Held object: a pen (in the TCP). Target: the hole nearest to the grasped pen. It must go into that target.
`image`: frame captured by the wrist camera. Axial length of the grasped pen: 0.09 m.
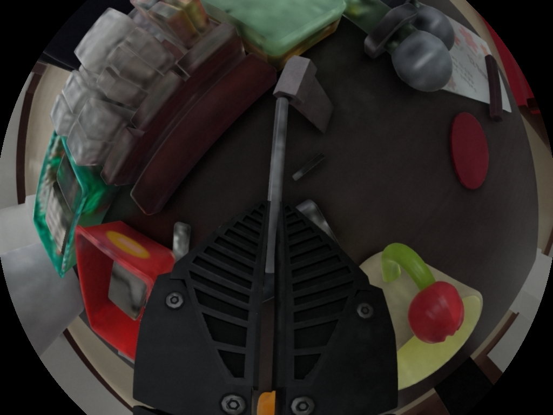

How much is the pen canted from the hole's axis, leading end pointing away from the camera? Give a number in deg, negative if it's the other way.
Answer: 15
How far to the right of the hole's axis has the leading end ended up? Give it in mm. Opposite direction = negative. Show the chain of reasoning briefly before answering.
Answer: Leading end at (282, 99), hole at (288, 98)
Gap along the axis ≈ 1.8 mm
Pushed straight in, it lands at (283, 97)
Its miss has a component of 4.7 px to the left
Scale that way ≈ 1.82 px/mm
Offset = 4.7 / 1.82 = 2.6 mm
=> -2.6
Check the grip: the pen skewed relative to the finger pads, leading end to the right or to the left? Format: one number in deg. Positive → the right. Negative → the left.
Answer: 0
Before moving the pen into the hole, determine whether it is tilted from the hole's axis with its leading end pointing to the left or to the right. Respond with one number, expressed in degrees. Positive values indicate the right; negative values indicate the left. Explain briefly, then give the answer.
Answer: Leading end at (282, 99)
50 mm back along its center line: (275, 189)
If it were straight, that would be at (250, 184)
The difference has a component of 23.5 px to the right
At about 1.97 px/mm, that's 23.5 / 1.97 = 11.9 mm
Its tail end leans asin(11.9 / 50) = 14° that way, so its leading end points to the left
=> -14
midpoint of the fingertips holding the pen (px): (272, 228)
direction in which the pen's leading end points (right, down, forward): [0.08, -1.00, 0.04]
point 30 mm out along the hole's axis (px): (269, 147)
